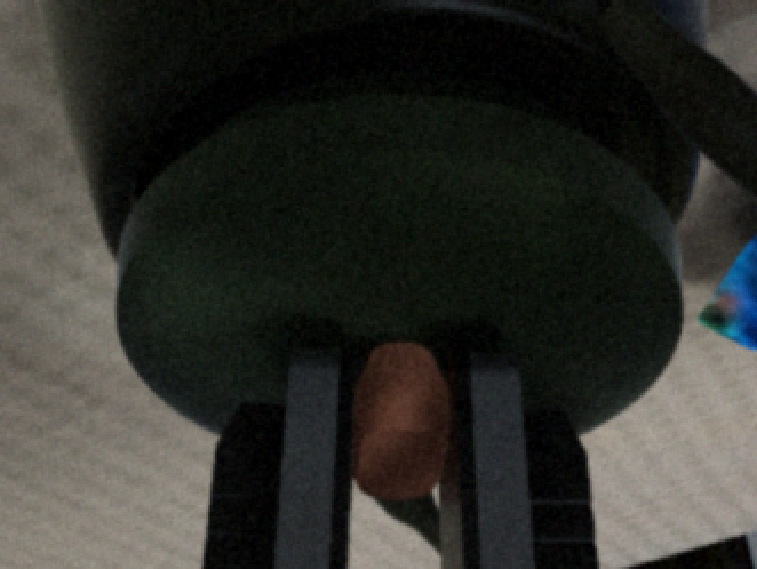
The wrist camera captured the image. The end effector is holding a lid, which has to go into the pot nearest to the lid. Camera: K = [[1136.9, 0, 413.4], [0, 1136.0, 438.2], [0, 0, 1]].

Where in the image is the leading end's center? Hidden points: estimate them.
[400, 245]

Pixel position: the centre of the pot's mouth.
[404, 231]

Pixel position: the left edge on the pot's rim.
[139, 265]

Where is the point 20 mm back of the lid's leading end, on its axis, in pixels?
[400, 382]

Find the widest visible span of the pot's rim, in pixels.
545 px

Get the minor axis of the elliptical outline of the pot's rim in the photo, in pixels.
353 px

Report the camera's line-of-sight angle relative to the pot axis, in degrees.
51.1°

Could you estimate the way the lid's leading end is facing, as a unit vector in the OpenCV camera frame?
[-0.01, -0.88, 0.48]

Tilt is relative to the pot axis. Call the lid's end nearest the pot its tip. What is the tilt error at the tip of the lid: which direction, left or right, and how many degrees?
Right, 5.6°

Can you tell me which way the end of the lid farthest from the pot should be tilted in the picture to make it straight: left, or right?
Right

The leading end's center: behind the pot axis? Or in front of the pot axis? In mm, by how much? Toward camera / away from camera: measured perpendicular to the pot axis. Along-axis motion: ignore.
in front, 4.1 mm

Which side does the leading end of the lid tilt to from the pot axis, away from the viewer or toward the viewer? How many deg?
away, 0.4°

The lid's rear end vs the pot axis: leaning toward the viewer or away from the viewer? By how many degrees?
toward, 0.4°
